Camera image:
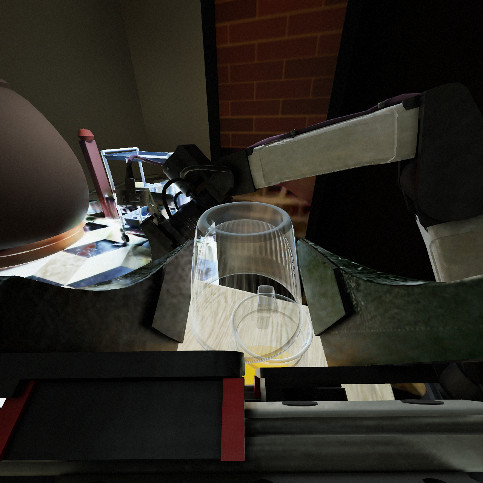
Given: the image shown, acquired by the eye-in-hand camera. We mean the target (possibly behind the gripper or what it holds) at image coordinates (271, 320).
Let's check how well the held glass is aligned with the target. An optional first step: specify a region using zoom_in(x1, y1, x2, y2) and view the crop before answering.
zoom_in(110, 170, 390, 450)
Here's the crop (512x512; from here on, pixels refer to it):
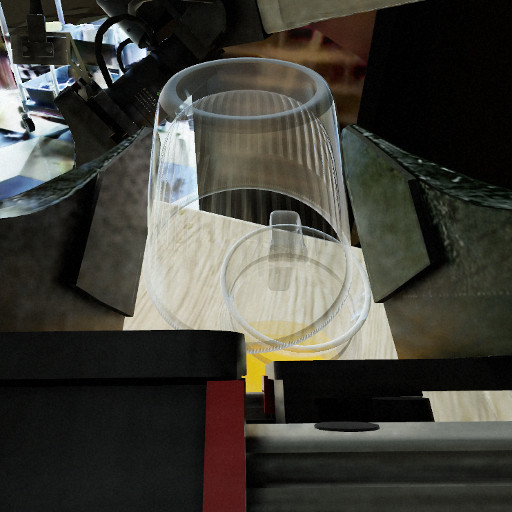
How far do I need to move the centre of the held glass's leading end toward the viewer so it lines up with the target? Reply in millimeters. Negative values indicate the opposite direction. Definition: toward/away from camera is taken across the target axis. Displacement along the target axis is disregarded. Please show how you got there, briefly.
Leading end at (247, 250), target at (294, 275)
Gap along the axis ≈ 32.4 mm
Pushed straight on, it lands at (246, 298)
Its miss has a component of 28.5 px toward the viewer
Scale that way ≈ 1.72 px/mm
Offset = 28.5 / 1.72 = 16.6 mm
Answer: -16.6
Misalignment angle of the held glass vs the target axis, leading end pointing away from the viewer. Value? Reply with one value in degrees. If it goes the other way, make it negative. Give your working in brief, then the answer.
Leading end at (247, 250)
50 mm back along its center line: (246, 155)
If it were straight, that would be at (249, 154)
The difference has a component of 1.1 px toward the viewer
At about 1.49 px/mm, that's 1.1 / 1.49 = 0.7 mm
Its top leans asin(0.7 / 50) = 1° that way, so its leading end points away from the viewer
Answer: 1
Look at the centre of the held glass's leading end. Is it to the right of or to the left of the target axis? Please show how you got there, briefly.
Leading end at (247, 250), target at (294, 275)
Gap along the axis ≈ 32.4 mm
Pushed straight on, it lands at (246, 298)
Its miss has a component of 46.0 px to the left
Scale that way ≈ 2.03 px/mm
Offset = 46.0 / 2.03 = 22.7 mm
Answer: left
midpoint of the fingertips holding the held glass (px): (247, 123)
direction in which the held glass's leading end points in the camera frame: [0.02, 0.87, 0.50]
